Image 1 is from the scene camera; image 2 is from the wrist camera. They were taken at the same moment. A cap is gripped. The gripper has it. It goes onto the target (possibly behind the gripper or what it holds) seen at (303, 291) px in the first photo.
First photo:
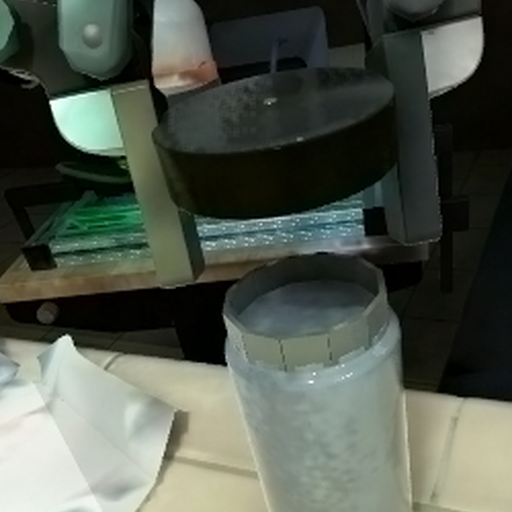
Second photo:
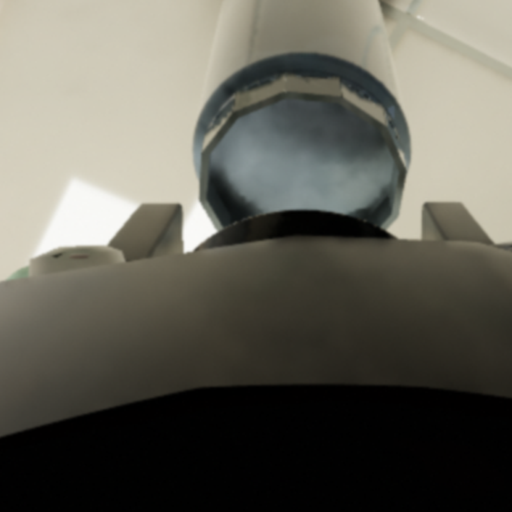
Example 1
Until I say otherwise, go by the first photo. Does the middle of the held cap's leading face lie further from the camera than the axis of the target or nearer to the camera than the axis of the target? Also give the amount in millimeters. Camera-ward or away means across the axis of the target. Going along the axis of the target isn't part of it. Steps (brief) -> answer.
The first photo: leading end at [282, 168], target at [303, 291]
The second photo: leading end at [302, 326], target at [302, 185]
Let g be the gap along the axis, d the offset away from the first photo's camera, and s the offset to the right in the first photo
s ≈ 0.0 mm
In the first photo it looks 23.7 mm out along the axis: 0.87 g + 0.5 d = 23.7
In the second photo it looks 22.0 mm out along the axis: 0.51 g - 0.86 d + 0.02 s = 22.0
Solving: g = 31.3 mm, d = -7.0 mm
=> nearer, 7.0 mm
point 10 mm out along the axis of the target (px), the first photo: [297, 252]
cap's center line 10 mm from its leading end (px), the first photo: [272, 114]
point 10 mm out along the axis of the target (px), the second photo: [303, 215]
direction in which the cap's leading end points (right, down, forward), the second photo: [-0.04, -0.48, 0.88]
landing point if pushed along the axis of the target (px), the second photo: [302, 218]
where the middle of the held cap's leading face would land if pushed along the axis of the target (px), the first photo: [306, 307]
